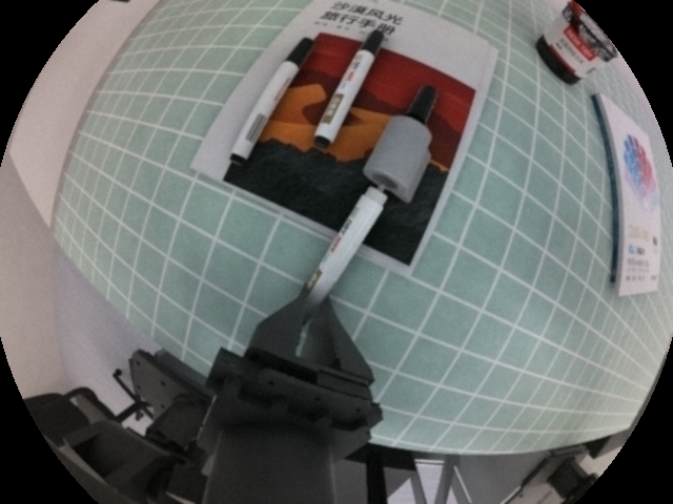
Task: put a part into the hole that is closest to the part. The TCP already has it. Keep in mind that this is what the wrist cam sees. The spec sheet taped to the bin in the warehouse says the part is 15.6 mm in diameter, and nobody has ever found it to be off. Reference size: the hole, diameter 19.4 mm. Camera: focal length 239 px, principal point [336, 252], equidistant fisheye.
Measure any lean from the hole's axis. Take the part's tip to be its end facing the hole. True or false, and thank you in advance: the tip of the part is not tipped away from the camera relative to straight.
True
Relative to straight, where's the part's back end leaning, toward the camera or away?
It's leaning away from the camera.
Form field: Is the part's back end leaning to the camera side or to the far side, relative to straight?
The back end leans 8° to the far side.
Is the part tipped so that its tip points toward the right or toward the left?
Its tip points toward the right.
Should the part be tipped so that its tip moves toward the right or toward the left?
Its tip should move toward the left.
